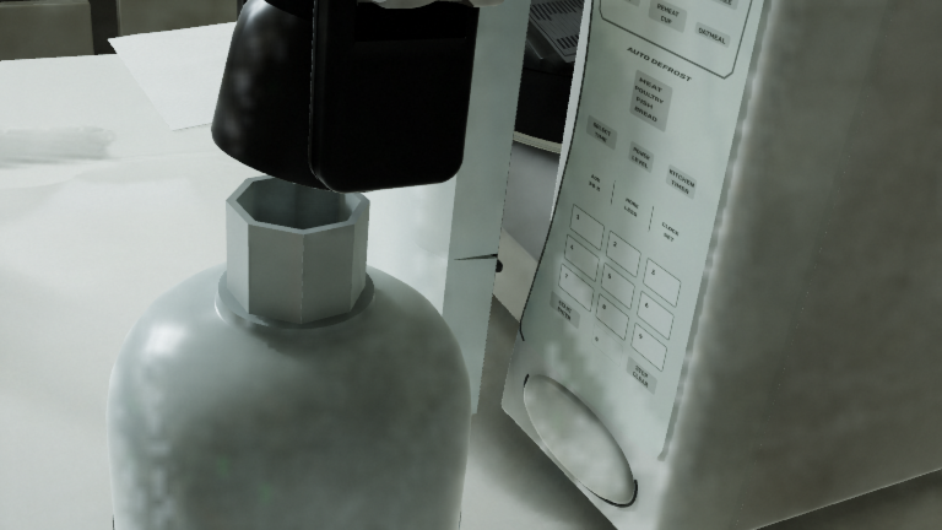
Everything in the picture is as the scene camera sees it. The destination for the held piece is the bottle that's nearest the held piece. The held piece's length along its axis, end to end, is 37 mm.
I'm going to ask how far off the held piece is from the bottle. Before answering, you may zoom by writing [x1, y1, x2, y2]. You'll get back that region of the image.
[130, 80, 440, 390]
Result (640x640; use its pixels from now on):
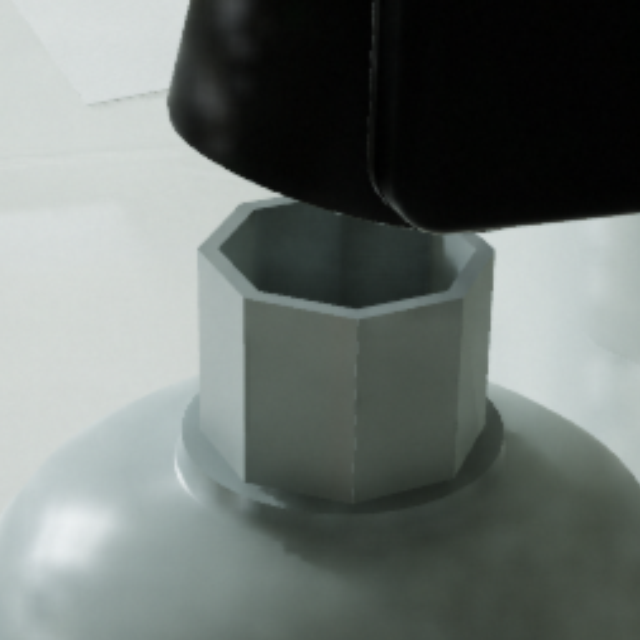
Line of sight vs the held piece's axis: 73.6°
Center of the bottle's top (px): (348, 249)
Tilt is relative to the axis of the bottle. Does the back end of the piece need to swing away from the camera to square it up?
No
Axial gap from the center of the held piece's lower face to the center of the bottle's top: 8.7 mm
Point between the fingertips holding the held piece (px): (434, 134)
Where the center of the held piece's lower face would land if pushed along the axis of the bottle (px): (348, 269)
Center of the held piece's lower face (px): (350, 164)
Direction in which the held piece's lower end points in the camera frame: [-0.31, 0.89, 0.33]
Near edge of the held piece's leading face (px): (355, 225)
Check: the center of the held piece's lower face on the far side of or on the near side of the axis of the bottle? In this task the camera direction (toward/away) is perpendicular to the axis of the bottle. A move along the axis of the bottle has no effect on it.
Near side
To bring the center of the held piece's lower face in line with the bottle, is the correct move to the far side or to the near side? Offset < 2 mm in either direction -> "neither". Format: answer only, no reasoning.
Far side
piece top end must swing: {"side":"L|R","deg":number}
{"side":"L","deg":13.2}
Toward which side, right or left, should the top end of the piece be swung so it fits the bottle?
left
